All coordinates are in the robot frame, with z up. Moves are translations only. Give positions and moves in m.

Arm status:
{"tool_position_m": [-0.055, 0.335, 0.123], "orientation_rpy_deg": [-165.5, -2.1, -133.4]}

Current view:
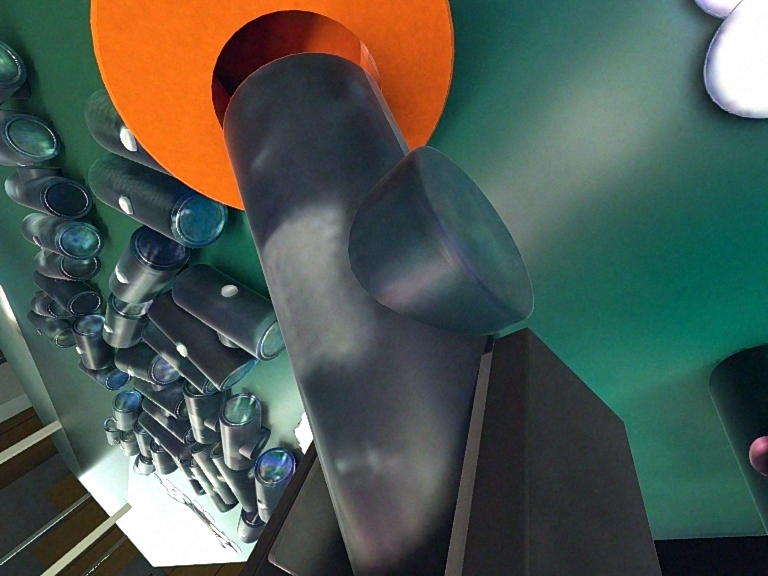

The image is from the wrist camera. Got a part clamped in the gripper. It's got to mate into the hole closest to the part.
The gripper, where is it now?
[-0.055, 0.335, 0.123]
